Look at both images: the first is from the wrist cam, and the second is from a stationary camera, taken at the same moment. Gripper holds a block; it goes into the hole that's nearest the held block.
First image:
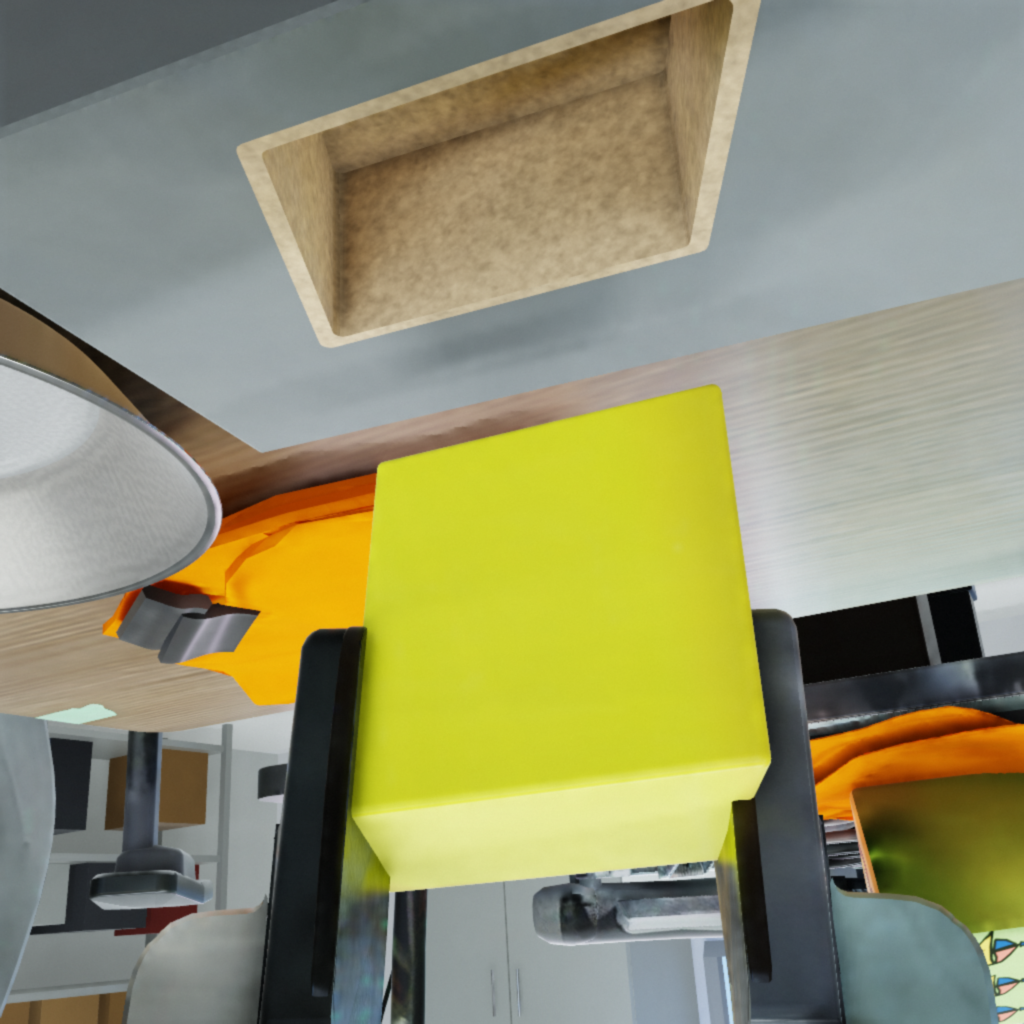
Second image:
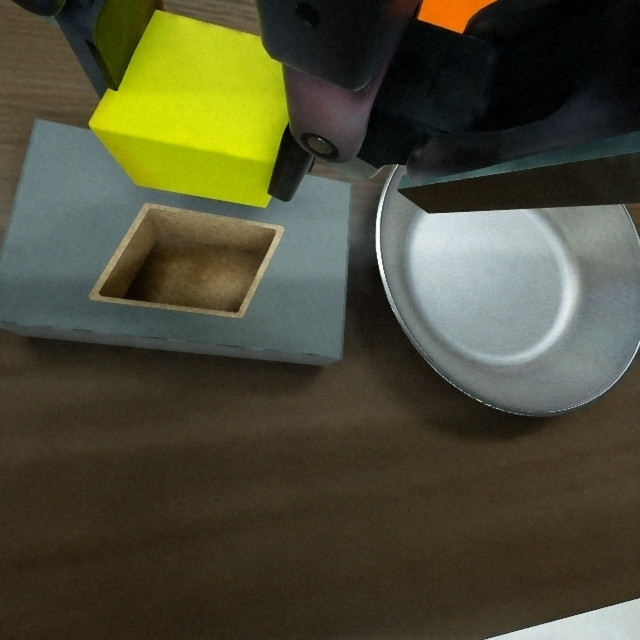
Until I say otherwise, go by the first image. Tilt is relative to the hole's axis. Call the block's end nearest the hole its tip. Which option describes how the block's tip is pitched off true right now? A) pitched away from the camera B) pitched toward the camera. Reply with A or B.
A
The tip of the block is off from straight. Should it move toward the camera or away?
toward
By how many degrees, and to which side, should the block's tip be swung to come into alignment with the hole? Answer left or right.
3 degrees, left
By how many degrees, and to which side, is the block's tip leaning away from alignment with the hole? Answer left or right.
3 degrees, right
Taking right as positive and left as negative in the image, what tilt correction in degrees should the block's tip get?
-3°
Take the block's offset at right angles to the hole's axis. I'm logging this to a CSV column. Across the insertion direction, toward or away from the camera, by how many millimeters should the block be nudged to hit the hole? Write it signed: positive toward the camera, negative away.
27.7
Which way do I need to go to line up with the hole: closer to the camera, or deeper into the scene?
Closer to the camera.
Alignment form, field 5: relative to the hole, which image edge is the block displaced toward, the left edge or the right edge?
Right edge
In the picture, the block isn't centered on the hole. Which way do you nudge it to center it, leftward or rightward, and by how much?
Leftward, 3.0 mm
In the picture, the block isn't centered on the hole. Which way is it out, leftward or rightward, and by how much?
Rightward, 3.0 mm
